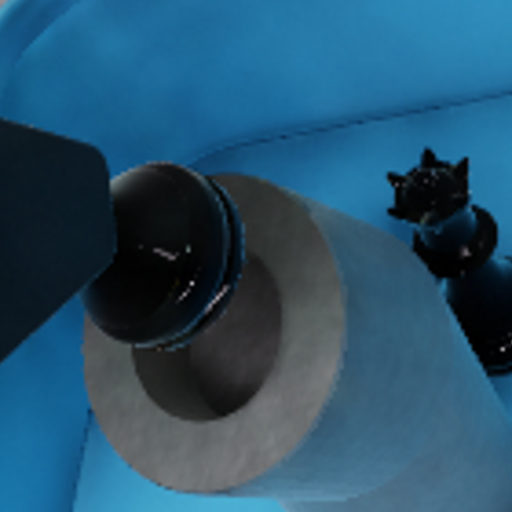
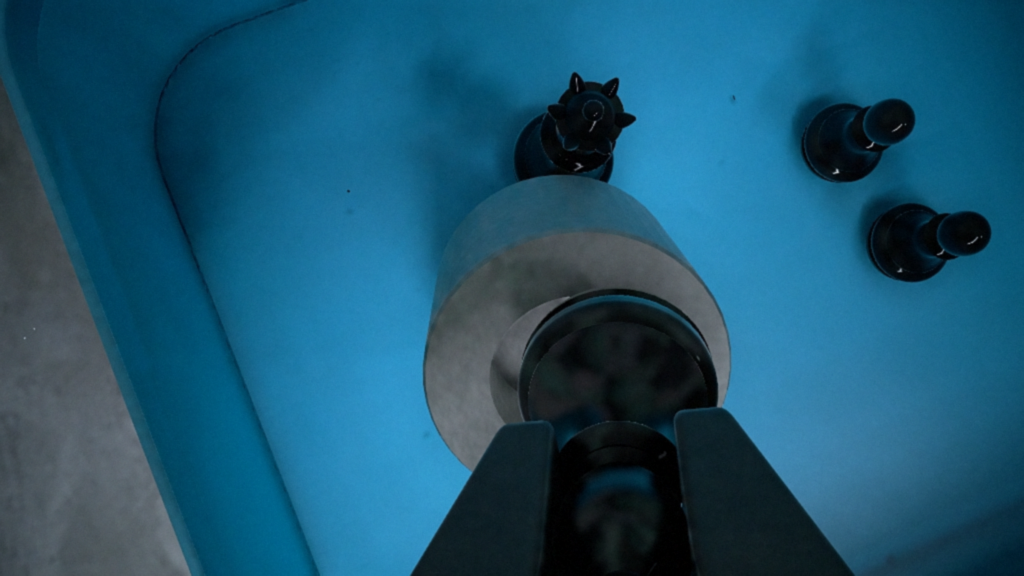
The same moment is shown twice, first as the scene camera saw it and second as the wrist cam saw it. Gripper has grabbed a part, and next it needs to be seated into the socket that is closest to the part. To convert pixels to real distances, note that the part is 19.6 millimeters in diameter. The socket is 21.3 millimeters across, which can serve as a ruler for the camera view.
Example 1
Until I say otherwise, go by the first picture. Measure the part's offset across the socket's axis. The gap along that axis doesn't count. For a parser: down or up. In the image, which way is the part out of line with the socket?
up
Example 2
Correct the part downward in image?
Yes
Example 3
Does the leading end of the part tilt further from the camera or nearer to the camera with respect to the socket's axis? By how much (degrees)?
Nearer, 8 degrees
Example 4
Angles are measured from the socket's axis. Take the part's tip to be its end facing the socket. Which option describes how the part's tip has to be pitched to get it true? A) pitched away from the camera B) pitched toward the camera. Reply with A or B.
A
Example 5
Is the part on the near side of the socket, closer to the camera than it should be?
Yes
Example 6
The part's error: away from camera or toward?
Toward the camera.
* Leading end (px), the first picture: (178, 261)
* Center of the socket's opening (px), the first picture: (203, 328)
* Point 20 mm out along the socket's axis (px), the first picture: (91, 302)
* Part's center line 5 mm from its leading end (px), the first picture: (145, 251)
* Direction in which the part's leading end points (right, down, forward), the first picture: [0.65, 0.25, 0.72]
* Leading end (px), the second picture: (615, 370)
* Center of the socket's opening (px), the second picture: (578, 378)
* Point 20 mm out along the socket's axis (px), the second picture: (601, 474)
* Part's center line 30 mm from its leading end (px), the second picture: (622, 563)
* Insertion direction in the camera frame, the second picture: [-0.03, -0.36, 0.93]
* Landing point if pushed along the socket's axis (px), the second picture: (601, 329)
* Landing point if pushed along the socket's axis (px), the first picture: (233, 278)
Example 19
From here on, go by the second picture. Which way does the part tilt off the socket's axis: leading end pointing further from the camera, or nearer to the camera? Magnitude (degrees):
Further, 3 degrees
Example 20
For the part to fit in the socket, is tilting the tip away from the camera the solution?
No
